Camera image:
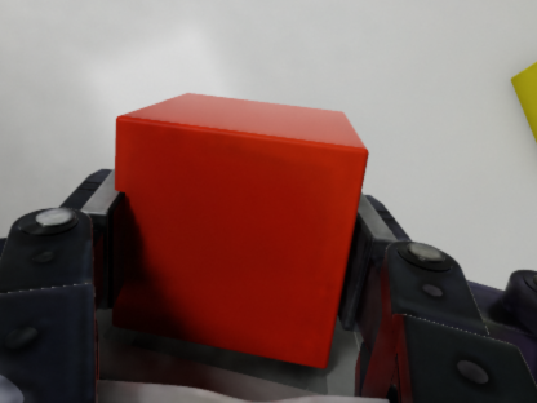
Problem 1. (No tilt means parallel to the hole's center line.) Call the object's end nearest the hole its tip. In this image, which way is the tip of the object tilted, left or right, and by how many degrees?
Right, 4 degrees
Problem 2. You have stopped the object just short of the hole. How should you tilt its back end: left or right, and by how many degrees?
Right, 4°
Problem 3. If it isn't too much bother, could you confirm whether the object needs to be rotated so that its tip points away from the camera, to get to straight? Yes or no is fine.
No
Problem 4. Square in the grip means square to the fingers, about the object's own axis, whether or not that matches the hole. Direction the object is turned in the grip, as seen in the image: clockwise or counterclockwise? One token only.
clockwise
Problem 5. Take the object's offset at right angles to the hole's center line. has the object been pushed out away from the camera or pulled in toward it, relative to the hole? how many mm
pushed out away from the camera, 2.2 mm
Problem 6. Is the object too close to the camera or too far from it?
Too far
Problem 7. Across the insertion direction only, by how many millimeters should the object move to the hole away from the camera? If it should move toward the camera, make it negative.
-2.2 mm
